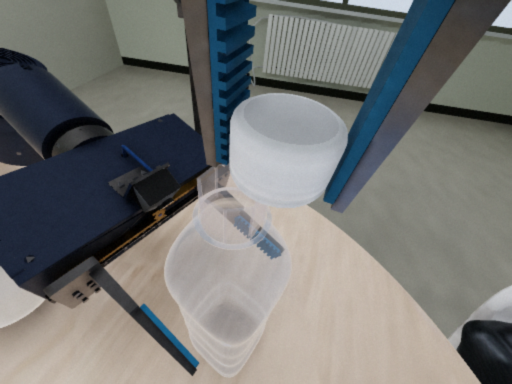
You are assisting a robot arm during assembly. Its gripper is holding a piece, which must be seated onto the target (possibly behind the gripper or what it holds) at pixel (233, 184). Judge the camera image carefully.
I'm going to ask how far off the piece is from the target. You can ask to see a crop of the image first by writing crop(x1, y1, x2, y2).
crop(170, 0, 440, 270)
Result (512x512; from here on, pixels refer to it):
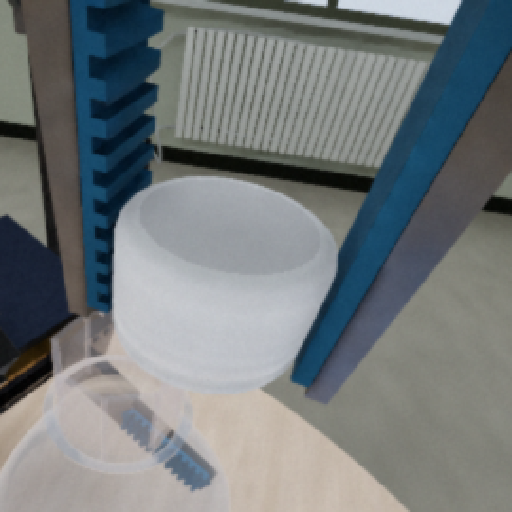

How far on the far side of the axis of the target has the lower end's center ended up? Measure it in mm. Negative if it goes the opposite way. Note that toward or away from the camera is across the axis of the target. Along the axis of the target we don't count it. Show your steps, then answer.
Lower end at [203, 330], target at [120, 350]
Gap along the axis ≈ 7.6 mm
Pushed straight on, it lands at [197, 360]
Its miss has a component of 0.1 px to the near side
Scale that way ≈ 3.51 px/mm
Offset = 0.1 / 3.51 = 0.0 mm
Final answer: 0.0

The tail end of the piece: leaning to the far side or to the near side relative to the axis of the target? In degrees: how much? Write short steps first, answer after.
If it were straight, the piece would be seen about 51° from end-on
It's seen about 48° from end-on
Its tail end leans 51 - 48 = 3° to the near side, so its lower end points to the far side
Final answer: near side, 3°

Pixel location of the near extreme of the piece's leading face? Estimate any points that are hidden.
[201, 399]

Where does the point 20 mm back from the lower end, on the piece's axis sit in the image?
[227, 231]

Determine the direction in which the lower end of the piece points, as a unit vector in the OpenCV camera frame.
[-0.10, 0.67, 0.74]

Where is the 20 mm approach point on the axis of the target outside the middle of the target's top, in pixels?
[124, 259]

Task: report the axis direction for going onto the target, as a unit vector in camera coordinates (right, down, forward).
[-0.10, 0.71, 0.70]

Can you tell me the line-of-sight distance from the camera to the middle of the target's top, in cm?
8.1 cm
